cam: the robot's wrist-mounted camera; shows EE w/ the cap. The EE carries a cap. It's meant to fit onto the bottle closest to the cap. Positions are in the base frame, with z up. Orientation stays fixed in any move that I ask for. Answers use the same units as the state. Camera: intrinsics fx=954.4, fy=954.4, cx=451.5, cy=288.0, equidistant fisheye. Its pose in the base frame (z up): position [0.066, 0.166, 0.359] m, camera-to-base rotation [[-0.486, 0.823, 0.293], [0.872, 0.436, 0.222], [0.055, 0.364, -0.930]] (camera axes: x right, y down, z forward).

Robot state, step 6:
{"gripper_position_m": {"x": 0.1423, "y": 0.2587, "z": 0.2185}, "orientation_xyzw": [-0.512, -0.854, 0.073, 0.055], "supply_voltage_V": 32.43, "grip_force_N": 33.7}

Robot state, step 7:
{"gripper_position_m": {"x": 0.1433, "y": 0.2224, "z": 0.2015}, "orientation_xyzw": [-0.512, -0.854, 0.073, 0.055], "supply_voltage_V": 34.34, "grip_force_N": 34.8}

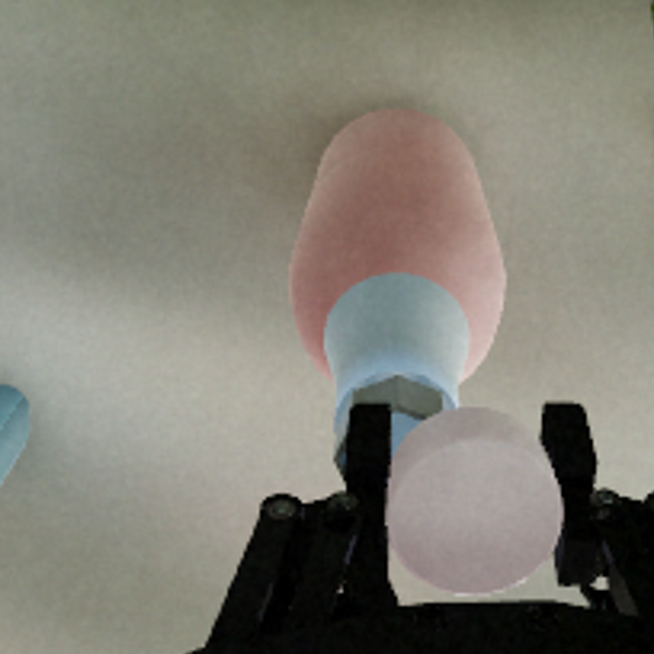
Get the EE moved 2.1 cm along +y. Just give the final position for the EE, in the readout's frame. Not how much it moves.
{"x": 0.1433, "y": 0.2434, "z": 0.2015}
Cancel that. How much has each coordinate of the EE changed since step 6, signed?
{"x": 0.0010, "y": -0.0363, "z": -0.0170}
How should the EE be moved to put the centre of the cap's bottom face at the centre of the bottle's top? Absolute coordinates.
{"x": 0.1513, "y": 0.2117, "z": 0.1899}
